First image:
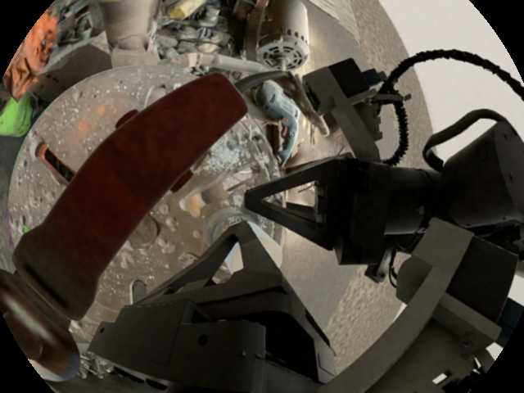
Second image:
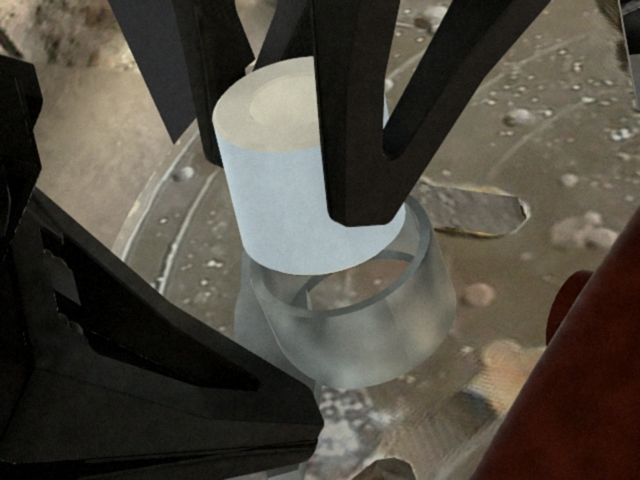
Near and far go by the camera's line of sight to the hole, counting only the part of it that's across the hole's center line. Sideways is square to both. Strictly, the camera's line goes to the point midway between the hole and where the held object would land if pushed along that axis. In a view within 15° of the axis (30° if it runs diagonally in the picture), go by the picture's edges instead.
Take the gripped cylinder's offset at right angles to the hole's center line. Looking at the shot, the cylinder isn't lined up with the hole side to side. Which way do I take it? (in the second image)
Right
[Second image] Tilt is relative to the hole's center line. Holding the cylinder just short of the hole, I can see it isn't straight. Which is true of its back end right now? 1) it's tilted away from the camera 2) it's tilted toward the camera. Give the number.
1
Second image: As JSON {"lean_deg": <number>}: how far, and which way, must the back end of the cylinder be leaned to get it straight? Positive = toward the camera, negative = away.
{"lean_deg": 6}
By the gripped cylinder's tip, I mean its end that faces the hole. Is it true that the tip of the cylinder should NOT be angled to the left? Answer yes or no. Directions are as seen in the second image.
yes
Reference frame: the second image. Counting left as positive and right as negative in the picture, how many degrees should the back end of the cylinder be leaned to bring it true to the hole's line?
8°
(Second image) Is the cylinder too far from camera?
Yes
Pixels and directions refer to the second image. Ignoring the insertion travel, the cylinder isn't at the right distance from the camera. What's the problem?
It's too far from the camera.
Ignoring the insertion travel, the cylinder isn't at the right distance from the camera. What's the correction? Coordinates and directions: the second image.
Bring it closer to the camera.
